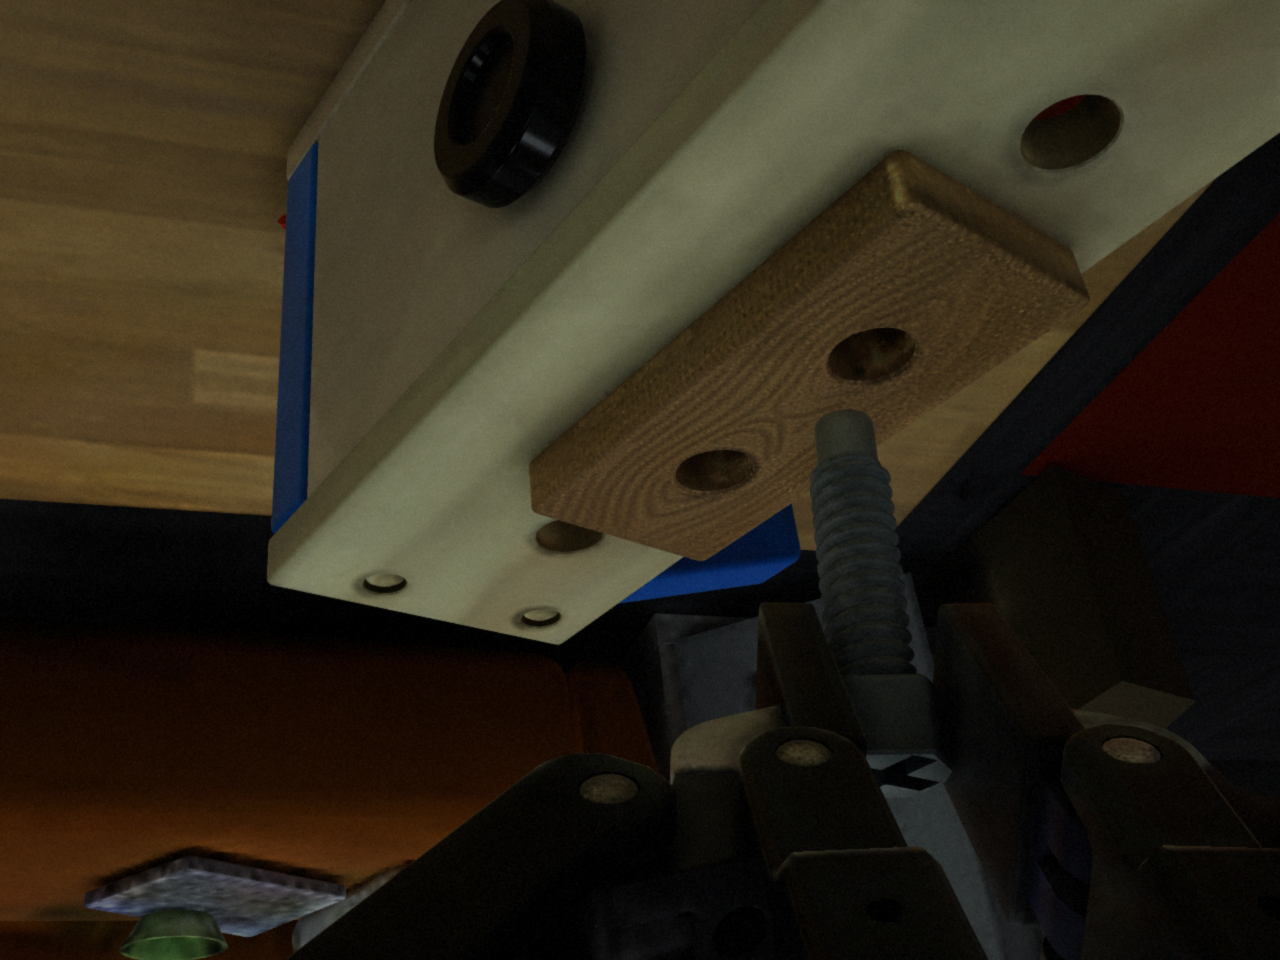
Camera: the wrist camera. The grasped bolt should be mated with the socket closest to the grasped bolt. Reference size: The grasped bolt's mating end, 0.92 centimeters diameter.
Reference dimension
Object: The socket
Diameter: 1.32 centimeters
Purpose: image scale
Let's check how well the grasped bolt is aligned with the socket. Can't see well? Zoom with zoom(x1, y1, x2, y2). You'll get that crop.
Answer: zoom(630, 270, 1000, 640)
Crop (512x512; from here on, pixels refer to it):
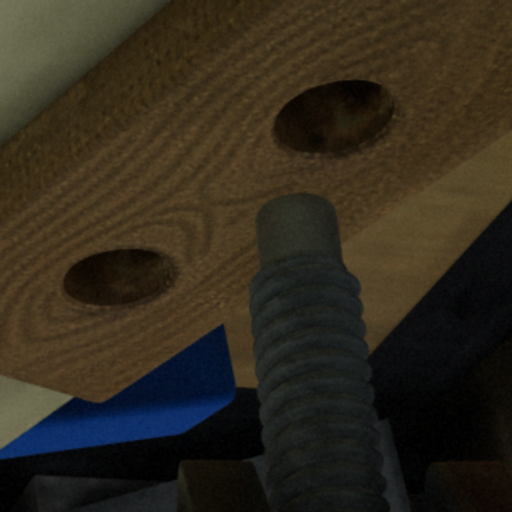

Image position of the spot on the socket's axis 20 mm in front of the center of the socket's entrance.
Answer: (374, 274)

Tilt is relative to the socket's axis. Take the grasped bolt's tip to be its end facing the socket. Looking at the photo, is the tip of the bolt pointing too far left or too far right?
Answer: It's pointing too far right.

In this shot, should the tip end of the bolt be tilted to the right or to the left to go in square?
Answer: It should be tilted to the left.

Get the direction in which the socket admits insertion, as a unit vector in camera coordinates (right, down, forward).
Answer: [-0.11, -0.84, 0.53]

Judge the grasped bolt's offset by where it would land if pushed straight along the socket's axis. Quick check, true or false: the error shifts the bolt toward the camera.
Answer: True

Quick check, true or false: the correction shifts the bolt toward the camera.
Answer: False

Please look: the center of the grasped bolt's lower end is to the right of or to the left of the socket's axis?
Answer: left

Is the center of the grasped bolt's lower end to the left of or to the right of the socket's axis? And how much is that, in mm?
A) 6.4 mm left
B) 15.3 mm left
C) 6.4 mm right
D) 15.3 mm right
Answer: A

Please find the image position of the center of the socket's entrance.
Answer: (335, 120)

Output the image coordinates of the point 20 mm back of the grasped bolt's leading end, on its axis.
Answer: (314, 382)

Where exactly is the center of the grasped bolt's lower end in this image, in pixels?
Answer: (295, 213)

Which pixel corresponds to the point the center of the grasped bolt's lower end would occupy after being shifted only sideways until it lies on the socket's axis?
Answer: (360, 220)

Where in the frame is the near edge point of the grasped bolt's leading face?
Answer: (289, 190)

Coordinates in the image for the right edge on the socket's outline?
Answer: (395, 105)

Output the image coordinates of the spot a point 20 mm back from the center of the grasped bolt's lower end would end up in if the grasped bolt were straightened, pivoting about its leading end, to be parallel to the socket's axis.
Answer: (333, 381)

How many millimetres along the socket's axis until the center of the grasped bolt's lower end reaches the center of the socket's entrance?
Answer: 13.2 mm

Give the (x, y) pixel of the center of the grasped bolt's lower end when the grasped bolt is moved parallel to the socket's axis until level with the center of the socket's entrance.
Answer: (271, 112)

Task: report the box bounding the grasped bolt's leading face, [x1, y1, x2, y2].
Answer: [254, 189, 336, 235]
